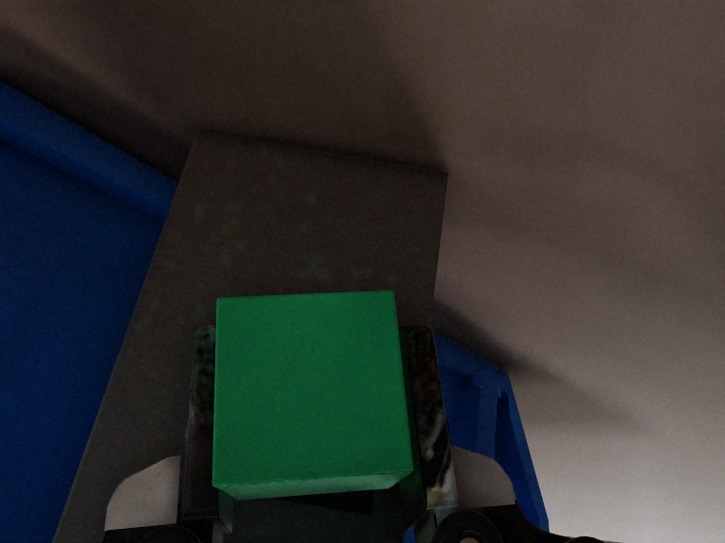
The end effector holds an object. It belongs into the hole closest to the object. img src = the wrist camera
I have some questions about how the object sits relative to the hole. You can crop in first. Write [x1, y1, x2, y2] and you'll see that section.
[90, 193, 440, 543]
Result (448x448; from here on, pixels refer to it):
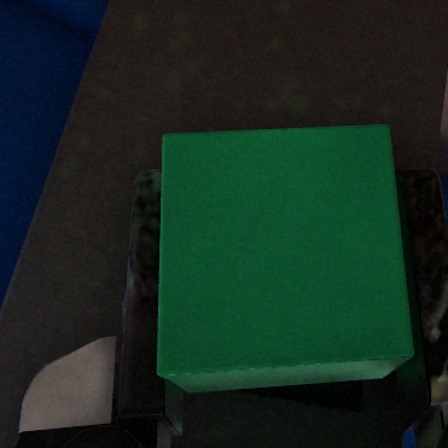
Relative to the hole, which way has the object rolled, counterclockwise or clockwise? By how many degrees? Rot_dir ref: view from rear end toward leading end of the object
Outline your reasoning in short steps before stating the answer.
Across its leading end, its midline runs from (187, 292) to (375, 280)
Matched to the hole, that would run from (190, 269) to (375, 302)
So it's rolled about 14° counterclockwise
Answer: 14° counterclockwise
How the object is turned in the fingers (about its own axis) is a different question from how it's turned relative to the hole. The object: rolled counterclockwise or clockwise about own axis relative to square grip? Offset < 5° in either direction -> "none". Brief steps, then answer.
Across its leading end, its midline runs from (187, 292) to (375, 280)
Square in the fingers, that would run from (187, 289) to (375, 282)
So it's rolled about 1° counterclockwise
Answer: none
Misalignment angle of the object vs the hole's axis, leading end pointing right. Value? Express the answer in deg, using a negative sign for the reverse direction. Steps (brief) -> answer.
Leading end at (282, 286)
30 mm back along its center line: (282, 247)
If it were straight, that would be at (279, 246)
The difference has a component of 3.2 px right
At about 6.61 px/mm, that's 3.2 / 6.61 = 0.5 mm
Its rear end leans asin(0.5 / 30) = 1° that way, so its leading end points left
Answer: -1
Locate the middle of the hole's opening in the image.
(282, 292)
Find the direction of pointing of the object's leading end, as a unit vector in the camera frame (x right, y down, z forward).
[-0.08, 0.42, 0.91]
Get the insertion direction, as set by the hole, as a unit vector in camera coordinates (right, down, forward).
[-0.06, 0.42, 0.90]
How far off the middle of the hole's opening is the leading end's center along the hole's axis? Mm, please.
Hard to tell from nearly end-on: about 2 to 18 mm. A look from the side would settle it.
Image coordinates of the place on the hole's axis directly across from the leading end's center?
(281, 285)
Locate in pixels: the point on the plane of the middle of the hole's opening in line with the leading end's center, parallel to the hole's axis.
(283, 293)
